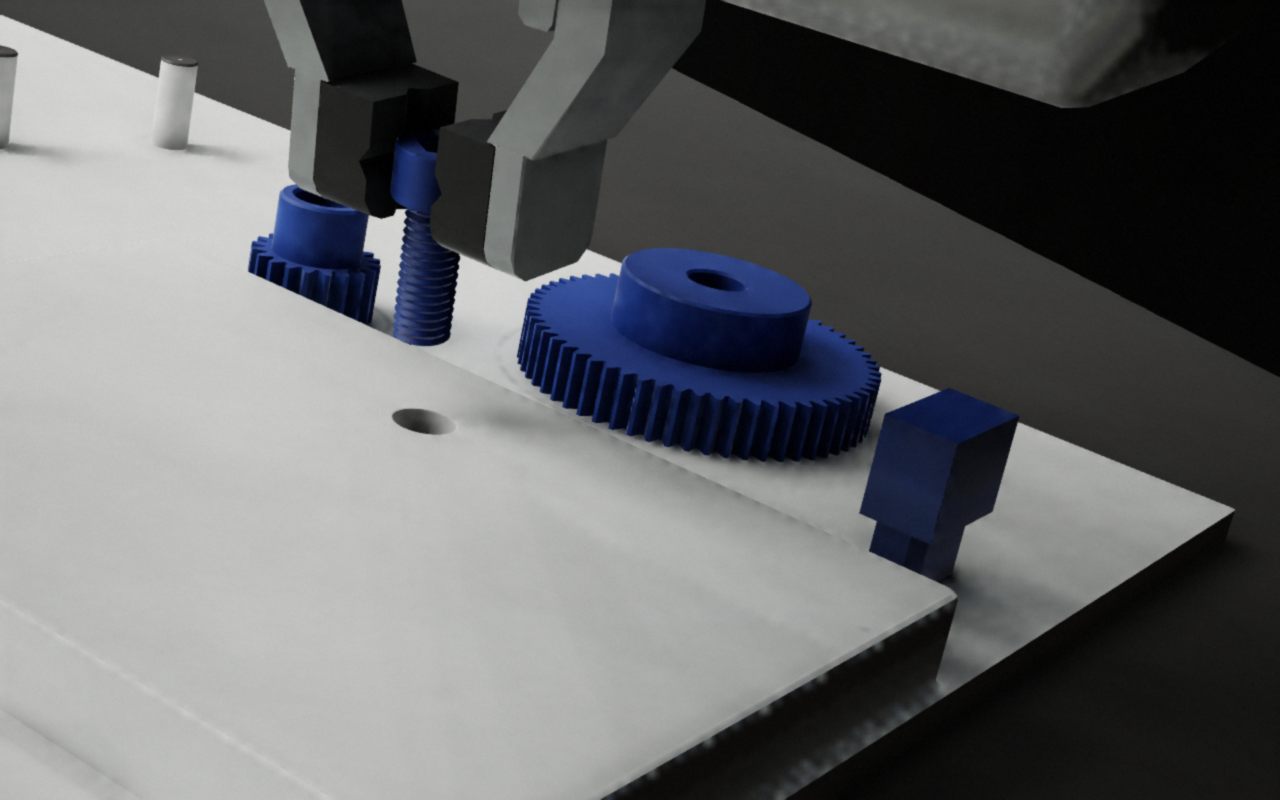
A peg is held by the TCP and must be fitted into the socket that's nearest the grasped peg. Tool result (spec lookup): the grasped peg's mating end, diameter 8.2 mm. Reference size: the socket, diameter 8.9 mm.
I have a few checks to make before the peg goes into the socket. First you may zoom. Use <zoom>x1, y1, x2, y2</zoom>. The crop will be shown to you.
<zoom>240, 110, 600, 470</zoom>
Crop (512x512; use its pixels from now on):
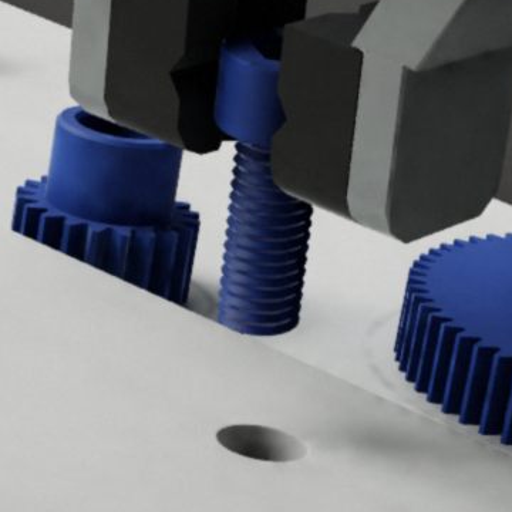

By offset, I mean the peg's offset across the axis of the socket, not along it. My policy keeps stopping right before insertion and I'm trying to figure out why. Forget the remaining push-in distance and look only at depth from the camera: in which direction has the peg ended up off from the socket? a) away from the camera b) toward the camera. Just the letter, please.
a

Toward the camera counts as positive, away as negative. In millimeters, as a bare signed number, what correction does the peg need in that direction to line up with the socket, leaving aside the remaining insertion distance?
4.8

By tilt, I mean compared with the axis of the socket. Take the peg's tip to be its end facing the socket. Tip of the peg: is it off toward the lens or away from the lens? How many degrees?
Away from the lens, 5°

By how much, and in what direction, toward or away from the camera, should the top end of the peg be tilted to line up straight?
5° away from the camera

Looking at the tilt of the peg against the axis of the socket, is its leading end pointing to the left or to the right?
right
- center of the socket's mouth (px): (262, 442)
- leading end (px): (257, 318)
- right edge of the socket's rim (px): (308, 449)
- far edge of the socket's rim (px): (265, 425)
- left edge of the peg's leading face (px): (215, 313)
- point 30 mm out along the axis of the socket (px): (314, 154)
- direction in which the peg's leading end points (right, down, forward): [-0.15, 0.89, 0.43]
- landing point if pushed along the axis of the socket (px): (239, 420)
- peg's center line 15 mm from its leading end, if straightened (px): (282, 175)
